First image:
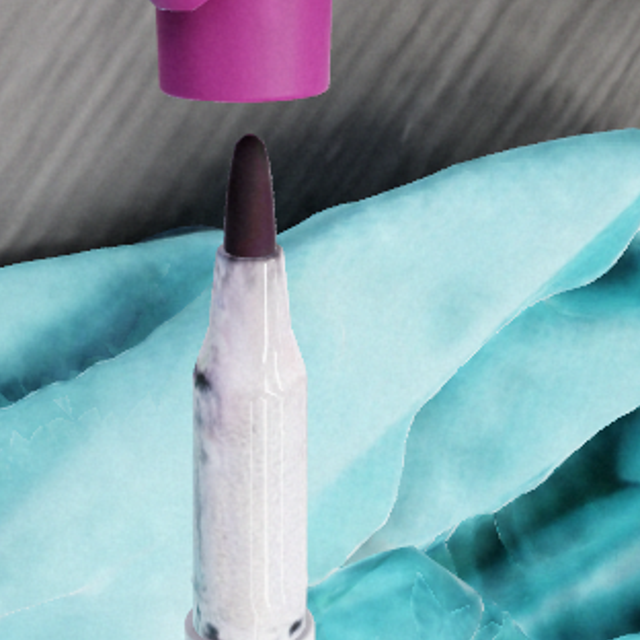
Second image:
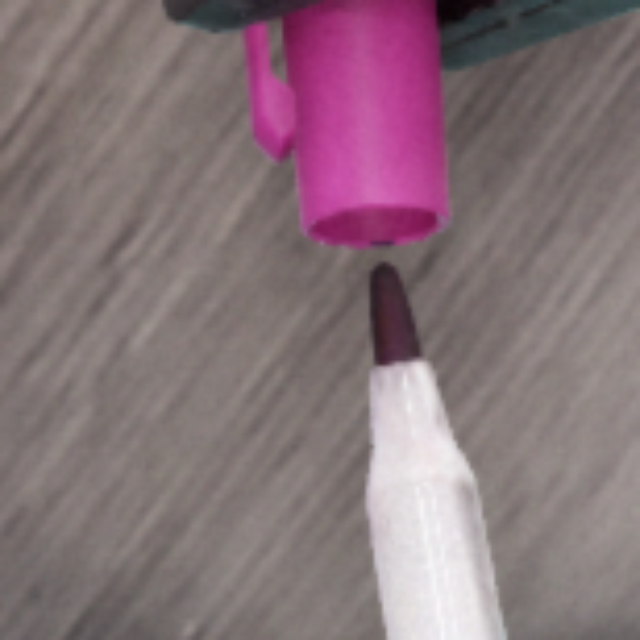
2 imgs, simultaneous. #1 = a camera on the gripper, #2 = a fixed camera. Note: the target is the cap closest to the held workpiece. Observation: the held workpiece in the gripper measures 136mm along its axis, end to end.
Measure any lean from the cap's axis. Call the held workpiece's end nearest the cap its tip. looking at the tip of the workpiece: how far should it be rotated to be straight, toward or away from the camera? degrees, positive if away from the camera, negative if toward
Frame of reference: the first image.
+8°
